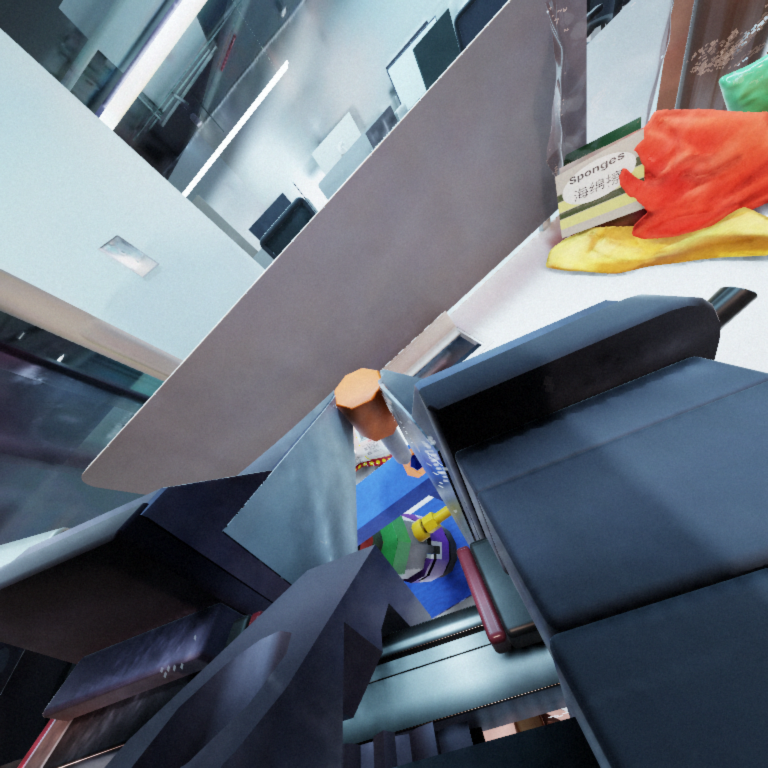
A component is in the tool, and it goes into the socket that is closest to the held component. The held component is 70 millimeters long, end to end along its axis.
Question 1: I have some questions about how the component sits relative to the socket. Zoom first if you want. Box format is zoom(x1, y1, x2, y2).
zoom(350, 400, 470, 520)
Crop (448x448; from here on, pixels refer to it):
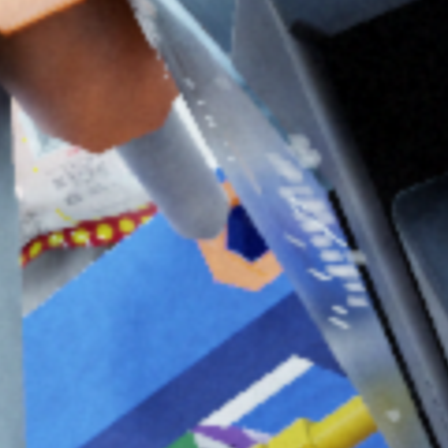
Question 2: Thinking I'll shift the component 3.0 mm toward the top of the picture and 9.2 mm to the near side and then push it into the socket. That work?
Not yet. That move goes the wrong way. Swing the component's tail end 12.3 degrees toward the bottom of the picture and 10.8 degrees to the far side, pivoting on its leading end. Move the component 3.0 mm toward the top of the picture and 9.2 mm to the far side. Then guide it straight in.
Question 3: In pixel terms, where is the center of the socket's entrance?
(249, 226)
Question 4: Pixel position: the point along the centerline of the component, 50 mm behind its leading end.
(95, 53)
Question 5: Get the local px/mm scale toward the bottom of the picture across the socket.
5.4
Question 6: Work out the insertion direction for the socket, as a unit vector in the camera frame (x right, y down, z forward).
[0.58, 0.51, 0.63]
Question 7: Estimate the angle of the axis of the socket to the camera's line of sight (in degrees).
33.4 degrees
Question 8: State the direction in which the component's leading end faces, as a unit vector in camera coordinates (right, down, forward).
[0.33, 0.64, 0.70]
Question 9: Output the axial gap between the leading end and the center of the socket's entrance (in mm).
25.3 mm
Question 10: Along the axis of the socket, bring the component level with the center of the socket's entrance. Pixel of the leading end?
(280, 263)
